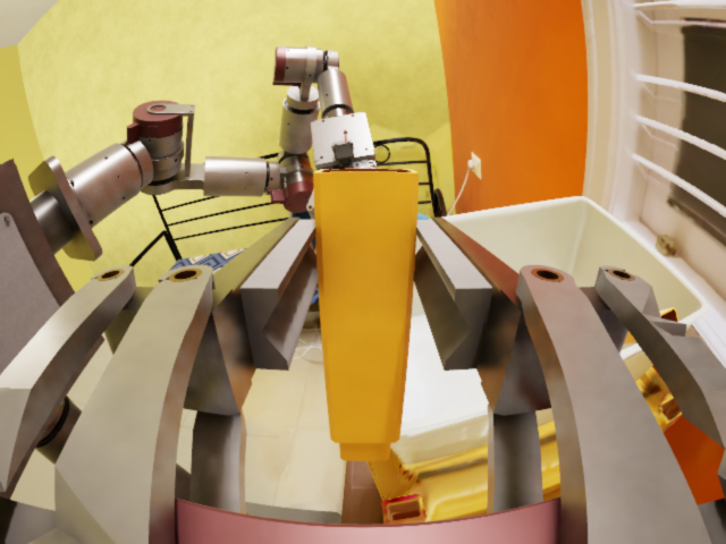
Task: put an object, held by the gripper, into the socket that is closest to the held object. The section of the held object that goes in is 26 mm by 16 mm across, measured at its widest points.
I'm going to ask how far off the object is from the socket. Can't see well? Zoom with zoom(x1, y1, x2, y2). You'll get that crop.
zoom(210, 280, 470, 540)
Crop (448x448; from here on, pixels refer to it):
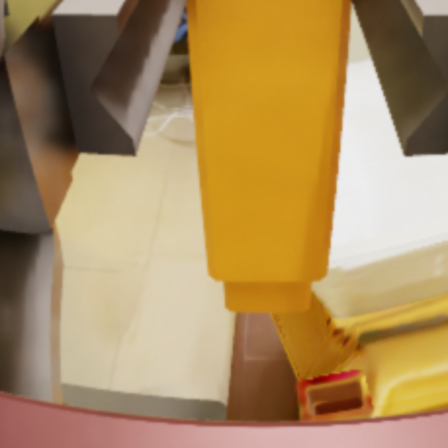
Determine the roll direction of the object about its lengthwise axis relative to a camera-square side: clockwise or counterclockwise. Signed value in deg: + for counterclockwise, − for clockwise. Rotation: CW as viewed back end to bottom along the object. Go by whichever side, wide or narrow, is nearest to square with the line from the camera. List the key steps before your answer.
Across its bottom, its midline runs from (226,292) to (308,292)
Square to the camera, that would run from (226,292) to (308,292)
So it's rolled about 0°
Answer: 0
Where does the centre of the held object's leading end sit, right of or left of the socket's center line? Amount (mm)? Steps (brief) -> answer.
Bottom at (267,292), socket at (334,397)
Gap along the axis ≈ 124.2 mm
Pushed straight in, it lands at (306,389)
Its miss has a component of 24.2 px left
Scale that way ≈ 2.03 px/mm
Offset = 24.2 / 2.03 = 11.9 mm
Answer: 11.9 mm left
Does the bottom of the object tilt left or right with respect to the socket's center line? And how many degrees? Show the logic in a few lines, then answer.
Bottom at (267,292)
50 mm back along its center line: (268,177)
If it were straight, that would be at (236,209)
The difference has a component of 39.6 px right
At about 3.92 px/mm, that's 39.6 / 3.92 = 10.1 mm
Its back end leans asin(10.1 / 50) = 12° that way, so its bottom points left
Answer: 12° left
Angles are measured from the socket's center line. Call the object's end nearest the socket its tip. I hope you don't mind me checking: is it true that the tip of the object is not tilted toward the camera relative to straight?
No
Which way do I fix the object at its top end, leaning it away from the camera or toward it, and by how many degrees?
Toward the camera, 10°
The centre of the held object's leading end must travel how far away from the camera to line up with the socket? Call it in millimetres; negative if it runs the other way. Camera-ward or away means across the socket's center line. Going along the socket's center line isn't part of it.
-8.4
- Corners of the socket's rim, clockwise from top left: (305,386), (359,377), (365,407), (309,416)
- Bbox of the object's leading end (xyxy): [225, 273, 310, 311]
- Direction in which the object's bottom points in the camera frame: [0.00, 0.93, 0.36]
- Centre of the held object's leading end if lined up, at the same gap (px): (311,303)
